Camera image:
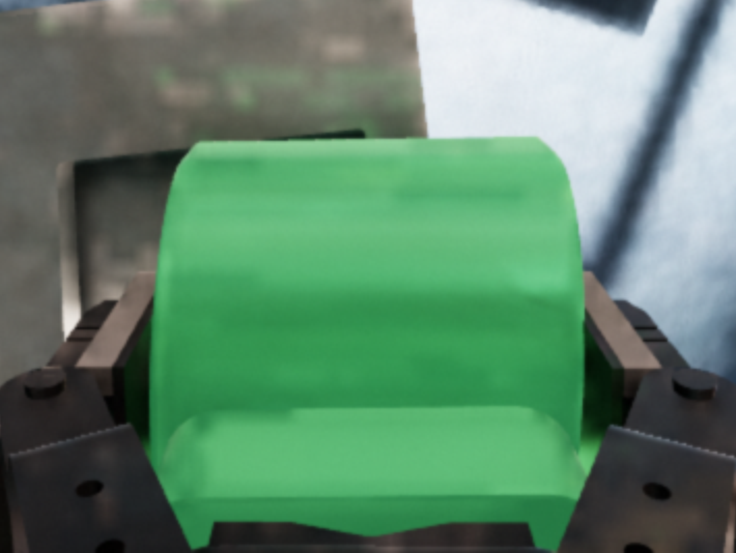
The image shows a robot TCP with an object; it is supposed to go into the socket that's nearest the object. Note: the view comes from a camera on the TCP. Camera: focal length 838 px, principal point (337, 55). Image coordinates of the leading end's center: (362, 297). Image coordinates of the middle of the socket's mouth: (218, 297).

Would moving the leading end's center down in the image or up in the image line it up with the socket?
Down

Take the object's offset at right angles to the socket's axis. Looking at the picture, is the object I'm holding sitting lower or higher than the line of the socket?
higher

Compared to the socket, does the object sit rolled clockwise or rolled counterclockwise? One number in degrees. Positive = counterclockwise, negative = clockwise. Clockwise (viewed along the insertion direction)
-5

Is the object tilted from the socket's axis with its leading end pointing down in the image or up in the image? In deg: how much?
Up, 9°

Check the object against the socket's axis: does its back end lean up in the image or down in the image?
Down

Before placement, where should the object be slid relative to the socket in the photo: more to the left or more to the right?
It should be slid more to the left.

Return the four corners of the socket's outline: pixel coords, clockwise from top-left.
(42, 164), (363, 128), (398, 434), (71, 467)

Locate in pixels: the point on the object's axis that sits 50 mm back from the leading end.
(367, 449)

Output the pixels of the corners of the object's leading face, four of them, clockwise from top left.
(179, 140), (539, 134), (537, 448), (193, 452)

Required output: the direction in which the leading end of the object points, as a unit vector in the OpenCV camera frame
[0.01, -0.11, 0.99]

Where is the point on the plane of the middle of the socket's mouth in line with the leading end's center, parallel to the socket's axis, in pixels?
(362, 280)
